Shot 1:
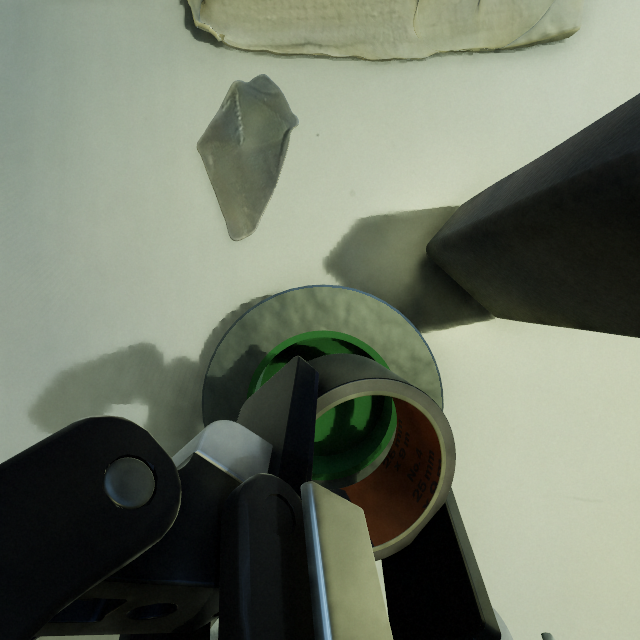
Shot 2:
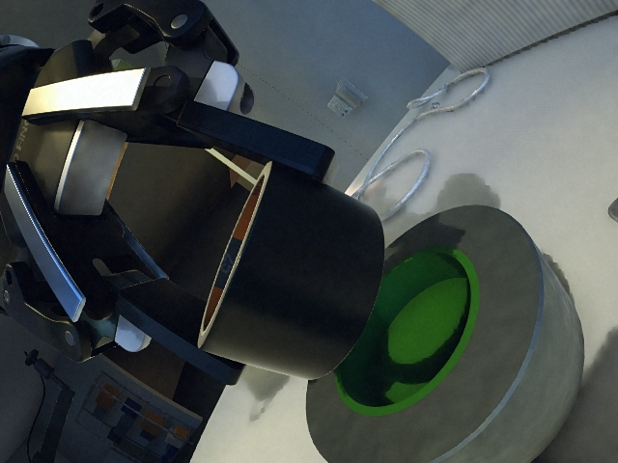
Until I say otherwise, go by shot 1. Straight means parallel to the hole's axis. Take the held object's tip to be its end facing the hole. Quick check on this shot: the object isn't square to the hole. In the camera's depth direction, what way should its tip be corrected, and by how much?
Away from the camera, 5°
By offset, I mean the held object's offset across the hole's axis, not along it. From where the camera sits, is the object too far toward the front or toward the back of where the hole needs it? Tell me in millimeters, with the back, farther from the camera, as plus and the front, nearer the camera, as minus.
-0.8 mm
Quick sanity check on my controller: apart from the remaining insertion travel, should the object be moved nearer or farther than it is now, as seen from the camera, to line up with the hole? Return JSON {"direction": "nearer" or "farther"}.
{"direction": "farther"}
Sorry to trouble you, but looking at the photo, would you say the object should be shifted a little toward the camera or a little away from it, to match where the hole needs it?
away
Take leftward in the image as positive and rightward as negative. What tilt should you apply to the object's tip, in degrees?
-13°
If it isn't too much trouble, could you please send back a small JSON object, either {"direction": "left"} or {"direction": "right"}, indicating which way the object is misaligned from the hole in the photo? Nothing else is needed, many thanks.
{"direction": "right"}
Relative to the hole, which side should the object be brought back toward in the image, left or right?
Left
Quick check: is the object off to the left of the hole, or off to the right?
It's off to the right.
